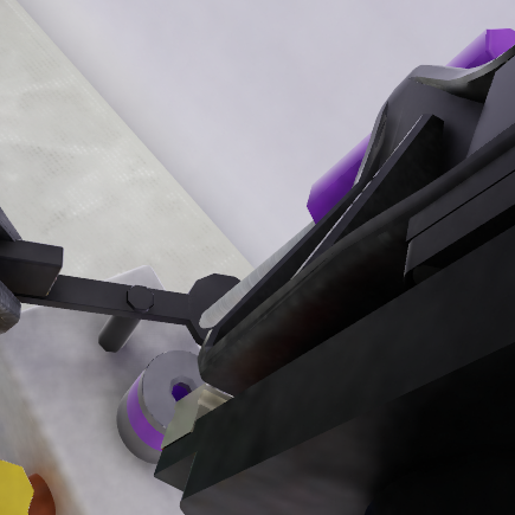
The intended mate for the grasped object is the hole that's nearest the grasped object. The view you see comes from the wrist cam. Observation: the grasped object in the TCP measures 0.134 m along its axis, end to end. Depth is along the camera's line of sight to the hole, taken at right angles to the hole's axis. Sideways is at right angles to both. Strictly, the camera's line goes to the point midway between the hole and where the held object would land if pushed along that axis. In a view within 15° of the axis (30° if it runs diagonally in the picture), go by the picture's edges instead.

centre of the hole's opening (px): (184, 391)
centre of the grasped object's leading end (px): (202, 324)
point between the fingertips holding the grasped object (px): (480, 88)
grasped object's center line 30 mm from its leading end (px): (253, 282)
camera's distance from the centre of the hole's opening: 27.9 cm
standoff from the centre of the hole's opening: 27 mm
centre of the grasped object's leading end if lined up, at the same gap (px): (219, 351)
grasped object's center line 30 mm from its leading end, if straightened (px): (245, 272)
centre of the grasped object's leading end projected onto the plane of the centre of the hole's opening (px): (169, 365)

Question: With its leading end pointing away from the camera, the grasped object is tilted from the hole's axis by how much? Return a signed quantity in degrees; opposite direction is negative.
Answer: 1.6

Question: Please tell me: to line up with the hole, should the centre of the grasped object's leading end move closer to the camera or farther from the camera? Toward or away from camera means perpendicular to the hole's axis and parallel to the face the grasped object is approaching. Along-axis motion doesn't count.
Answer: closer
